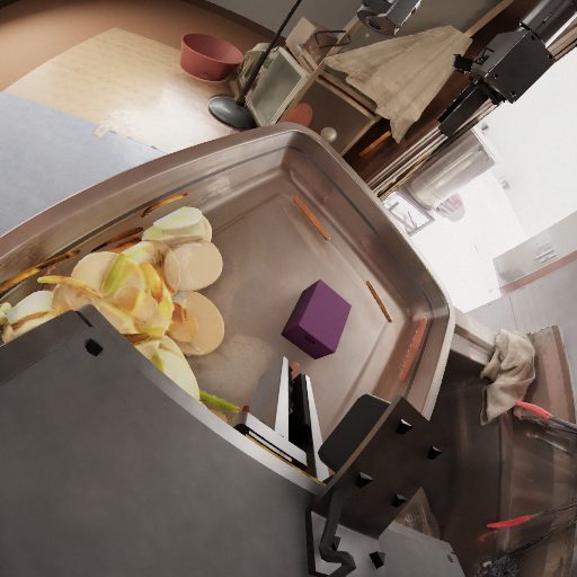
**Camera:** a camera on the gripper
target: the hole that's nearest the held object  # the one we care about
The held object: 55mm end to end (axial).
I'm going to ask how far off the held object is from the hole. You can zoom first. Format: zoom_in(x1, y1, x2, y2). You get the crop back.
zoom_in(230, 290, 350, 410)
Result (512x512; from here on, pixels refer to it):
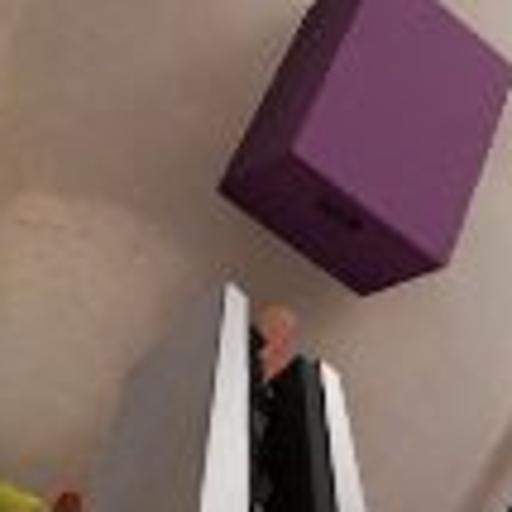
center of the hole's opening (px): [338, 214]
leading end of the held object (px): [285, 309]
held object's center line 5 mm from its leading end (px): [271, 337]
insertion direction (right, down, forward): [0.38, -0.69, 0.62]
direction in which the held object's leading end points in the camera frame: [0.43, -0.66, 0.61]
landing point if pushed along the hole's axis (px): [336, 195]
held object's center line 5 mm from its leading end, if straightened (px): [273, 337]
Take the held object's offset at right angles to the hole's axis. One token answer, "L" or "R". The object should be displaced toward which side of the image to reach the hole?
R
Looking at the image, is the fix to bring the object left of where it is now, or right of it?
The fix is to bring it right.
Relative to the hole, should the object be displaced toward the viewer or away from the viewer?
Away from the viewer
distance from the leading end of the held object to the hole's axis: 5.2 mm
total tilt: 3.4 degrees
